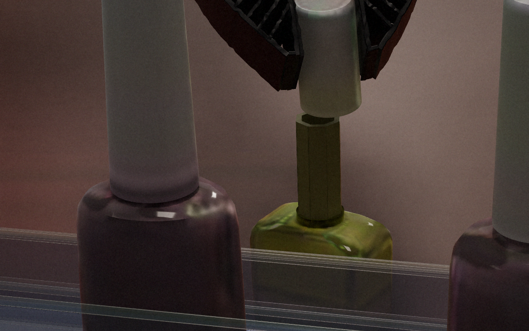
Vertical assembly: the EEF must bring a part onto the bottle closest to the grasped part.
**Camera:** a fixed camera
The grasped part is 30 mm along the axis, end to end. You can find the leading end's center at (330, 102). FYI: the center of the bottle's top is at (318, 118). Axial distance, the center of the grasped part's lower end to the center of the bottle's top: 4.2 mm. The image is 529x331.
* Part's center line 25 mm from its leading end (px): (324, 16)
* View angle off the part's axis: 61 degrees
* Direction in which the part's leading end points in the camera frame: [0.08, 0.86, 0.51]
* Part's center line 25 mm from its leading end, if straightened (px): (329, 12)
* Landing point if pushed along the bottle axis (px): (331, 117)
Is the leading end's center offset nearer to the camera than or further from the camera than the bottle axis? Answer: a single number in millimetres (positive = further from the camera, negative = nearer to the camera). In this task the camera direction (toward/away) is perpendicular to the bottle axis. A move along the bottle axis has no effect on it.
+0.3
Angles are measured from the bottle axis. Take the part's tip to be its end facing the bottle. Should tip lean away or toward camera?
toward
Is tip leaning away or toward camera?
away
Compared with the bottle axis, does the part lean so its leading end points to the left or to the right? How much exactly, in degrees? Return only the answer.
Right, 3 degrees
